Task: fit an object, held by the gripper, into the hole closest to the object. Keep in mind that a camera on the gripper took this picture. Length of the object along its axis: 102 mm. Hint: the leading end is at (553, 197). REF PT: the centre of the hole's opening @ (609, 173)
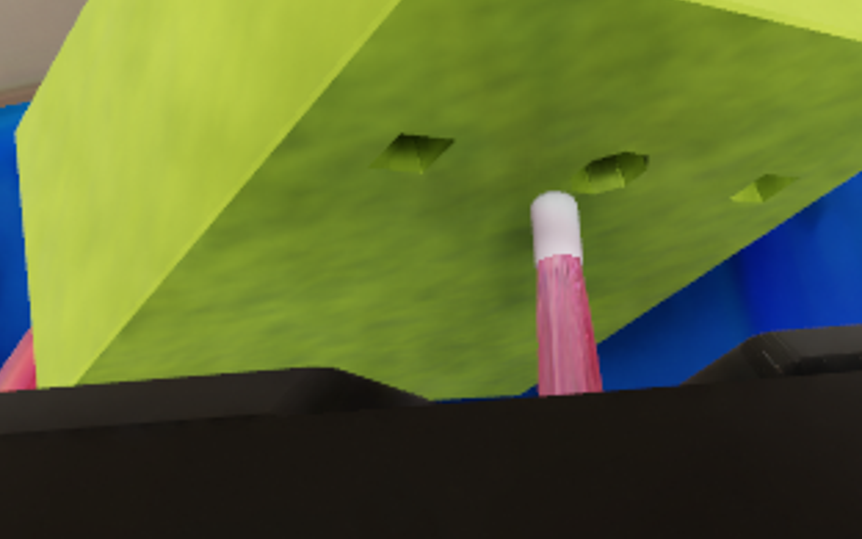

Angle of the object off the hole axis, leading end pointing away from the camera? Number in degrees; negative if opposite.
7
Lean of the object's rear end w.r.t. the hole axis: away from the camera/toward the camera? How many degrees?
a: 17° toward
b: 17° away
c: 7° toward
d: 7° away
c
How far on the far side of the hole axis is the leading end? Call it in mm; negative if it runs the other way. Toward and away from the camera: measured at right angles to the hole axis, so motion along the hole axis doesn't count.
-4.6
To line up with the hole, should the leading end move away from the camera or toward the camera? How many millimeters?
away, 4.6 mm
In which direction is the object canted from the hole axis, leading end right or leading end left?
right
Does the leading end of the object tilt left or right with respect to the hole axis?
right
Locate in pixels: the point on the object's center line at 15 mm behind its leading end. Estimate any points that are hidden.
(564, 323)
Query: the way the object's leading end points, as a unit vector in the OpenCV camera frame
[-0.06, -0.85, 0.52]
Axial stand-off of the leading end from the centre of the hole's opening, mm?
2.7 mm
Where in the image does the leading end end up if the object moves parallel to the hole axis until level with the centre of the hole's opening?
(546, 176)
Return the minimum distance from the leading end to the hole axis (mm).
8.2 mm
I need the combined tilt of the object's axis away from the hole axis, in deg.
12°
